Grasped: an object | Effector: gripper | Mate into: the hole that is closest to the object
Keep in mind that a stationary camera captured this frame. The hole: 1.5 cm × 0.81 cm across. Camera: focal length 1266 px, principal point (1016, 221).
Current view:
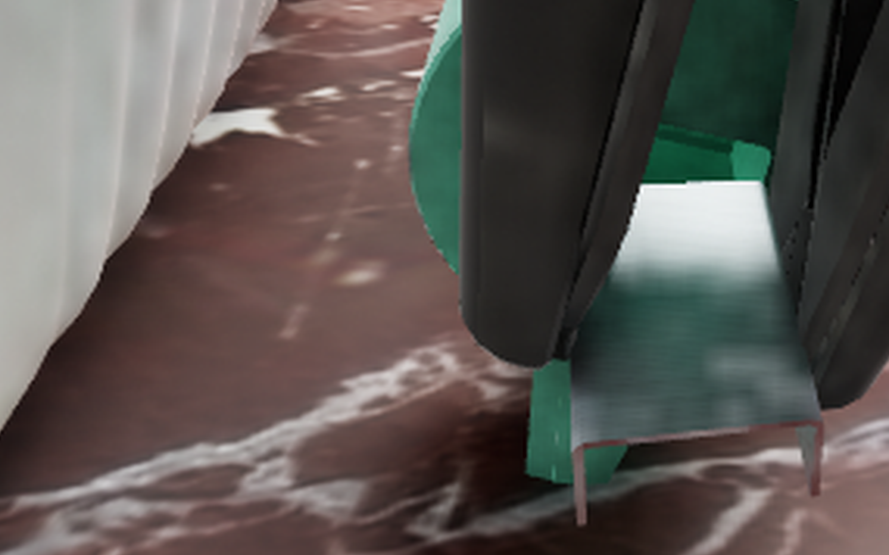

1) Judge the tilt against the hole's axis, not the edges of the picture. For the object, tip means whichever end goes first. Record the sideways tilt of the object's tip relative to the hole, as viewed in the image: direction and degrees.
Left, 2.3°
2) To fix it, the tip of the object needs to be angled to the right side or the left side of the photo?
It needs to be angled to the right side.
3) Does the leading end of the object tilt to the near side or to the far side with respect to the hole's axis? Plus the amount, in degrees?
4.7 degrees to the near side
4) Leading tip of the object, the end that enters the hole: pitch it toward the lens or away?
Away
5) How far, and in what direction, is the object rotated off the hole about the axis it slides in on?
15.3 degrees counterclockwise
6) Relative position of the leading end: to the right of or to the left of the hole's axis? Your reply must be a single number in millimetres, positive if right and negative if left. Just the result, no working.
0.3
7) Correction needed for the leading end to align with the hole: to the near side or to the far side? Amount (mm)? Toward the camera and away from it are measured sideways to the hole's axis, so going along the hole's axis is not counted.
1.7 mm to the far side
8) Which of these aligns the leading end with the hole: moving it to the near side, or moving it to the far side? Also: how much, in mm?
1.7 mm to the far side
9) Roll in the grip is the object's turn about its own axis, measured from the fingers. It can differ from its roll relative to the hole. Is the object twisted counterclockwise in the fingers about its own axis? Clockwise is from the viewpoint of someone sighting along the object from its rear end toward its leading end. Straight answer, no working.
yes
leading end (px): (668, 221)
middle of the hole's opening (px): (661, 173)
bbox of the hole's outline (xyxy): [544, 102, 774, 238]
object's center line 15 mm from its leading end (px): (688, 369)
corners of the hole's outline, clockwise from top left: (569, 102), (774, 149), (744, 238), (544, 198)
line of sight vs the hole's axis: 28.8 degrees
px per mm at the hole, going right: 13.9
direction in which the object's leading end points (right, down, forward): [-0.29, -0.58, 0.76]
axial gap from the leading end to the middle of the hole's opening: 9.8 mm
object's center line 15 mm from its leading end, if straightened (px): (676, 354)
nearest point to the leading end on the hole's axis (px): (665, 242)
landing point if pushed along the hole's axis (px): (663, 153)
